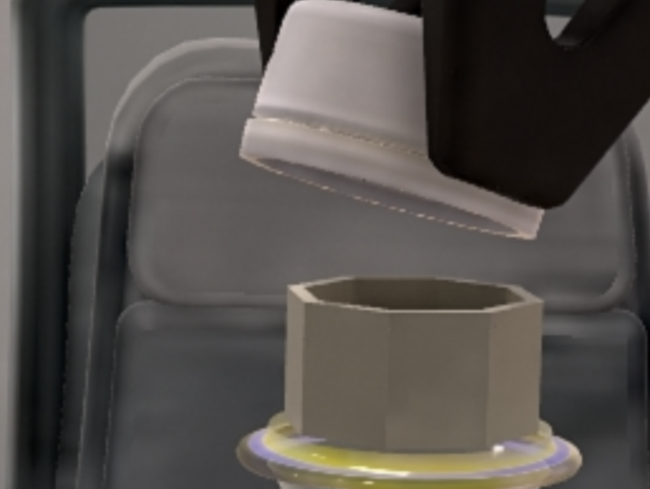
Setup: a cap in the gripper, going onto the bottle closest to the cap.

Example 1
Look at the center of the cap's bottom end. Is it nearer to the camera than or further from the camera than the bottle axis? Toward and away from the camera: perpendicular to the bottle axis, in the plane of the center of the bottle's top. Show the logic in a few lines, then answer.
Leading end at (387, 196), bottle at (414, 293)
Gap along the axis ≈ 7.2 mm
Pushed straight on, it lands at (385, 269)
Its miss has a component of 23.1 px further from the camera
Scale that way ≈ 1.51 px/mm
Offset = 23.1 / 1.51 = 15.3 mm
Answer: Further
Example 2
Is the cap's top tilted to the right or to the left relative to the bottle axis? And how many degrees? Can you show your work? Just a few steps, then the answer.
Leading end at (387, 196)
10 mm back along its center line: (415, 98)
If it were straight, that would be at (390, 94)
The difference has a component of 24.8 px to the right
At about 10.31 px/mm, that's 24.8 / 10.31 = 2.4 mm
Its top leans asin(2.4 / 10) = 14° that way, so its leading end points to the left
Answer: 14° right
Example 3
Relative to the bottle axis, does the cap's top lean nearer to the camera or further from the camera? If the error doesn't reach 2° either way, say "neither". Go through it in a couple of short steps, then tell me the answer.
If it were straight, the cap would be seen about 83° from end-on
It's seen about 94° from end-on
Its top leans 94 - 83 = 11° further from the camera, so its leading end points nearer to the camera
Answer: Further
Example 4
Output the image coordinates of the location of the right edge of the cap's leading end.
(535, 237)
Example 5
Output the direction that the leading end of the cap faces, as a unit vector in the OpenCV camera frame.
[-0.26, 0.96, -0.05]
